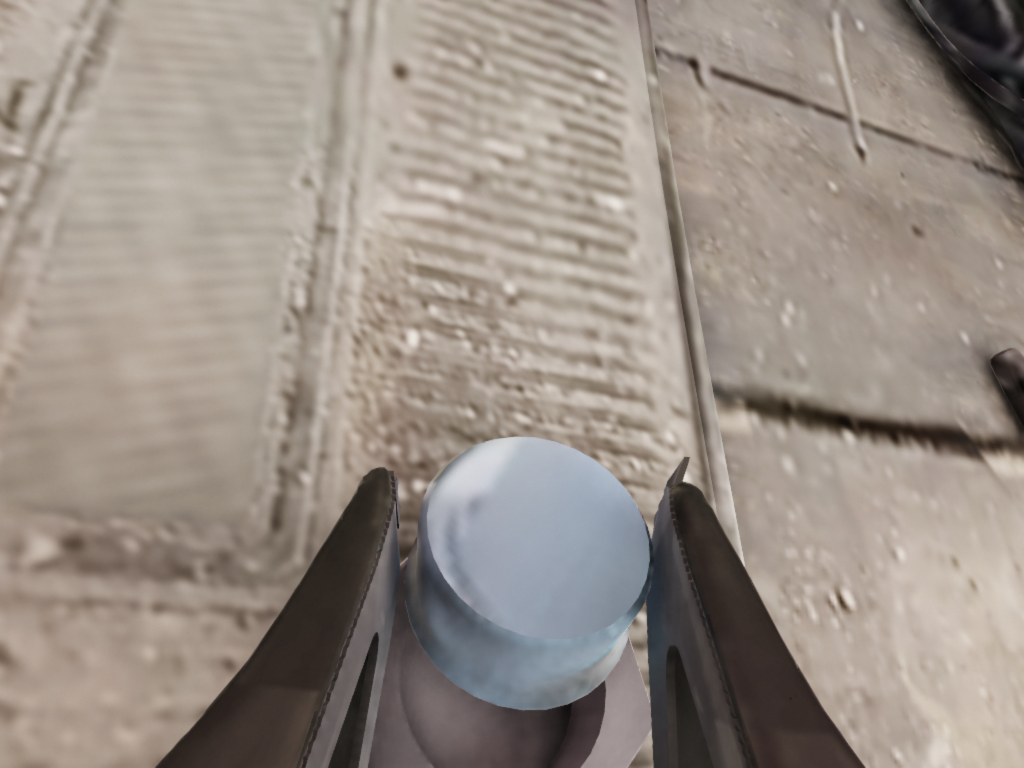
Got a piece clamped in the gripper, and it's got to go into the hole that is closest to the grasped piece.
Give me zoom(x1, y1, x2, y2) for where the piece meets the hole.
zoom(140, 238, 670, 768)
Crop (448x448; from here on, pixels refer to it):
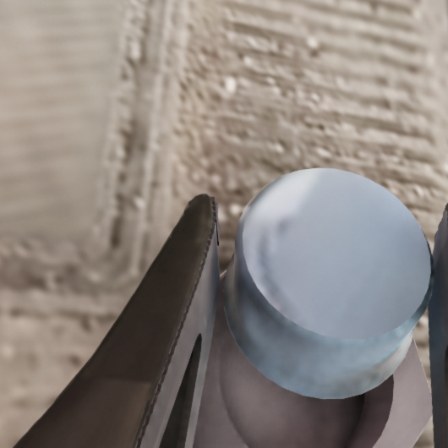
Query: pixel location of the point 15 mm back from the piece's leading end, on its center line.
(338, 261)
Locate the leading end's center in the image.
(319, 299)
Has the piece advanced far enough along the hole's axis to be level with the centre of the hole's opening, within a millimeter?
no
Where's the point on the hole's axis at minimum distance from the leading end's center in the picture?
(340, 363)
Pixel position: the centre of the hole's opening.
(310, 370)
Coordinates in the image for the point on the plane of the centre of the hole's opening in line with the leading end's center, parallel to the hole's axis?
(292, 313)
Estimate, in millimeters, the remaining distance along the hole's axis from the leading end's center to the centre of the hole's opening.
13.6 mm
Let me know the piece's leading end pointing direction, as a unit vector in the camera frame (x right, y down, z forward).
[-0.19, 0.63, 0.76]
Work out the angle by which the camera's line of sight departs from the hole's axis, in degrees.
23
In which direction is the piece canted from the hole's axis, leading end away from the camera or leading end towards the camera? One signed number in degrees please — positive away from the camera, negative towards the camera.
+6
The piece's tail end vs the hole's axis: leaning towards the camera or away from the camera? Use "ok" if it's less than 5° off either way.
towards
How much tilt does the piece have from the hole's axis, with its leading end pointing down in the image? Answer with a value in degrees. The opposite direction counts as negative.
+15
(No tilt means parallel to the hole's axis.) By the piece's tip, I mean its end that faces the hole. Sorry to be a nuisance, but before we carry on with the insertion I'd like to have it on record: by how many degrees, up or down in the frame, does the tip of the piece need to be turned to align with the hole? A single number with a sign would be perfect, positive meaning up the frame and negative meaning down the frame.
+15°
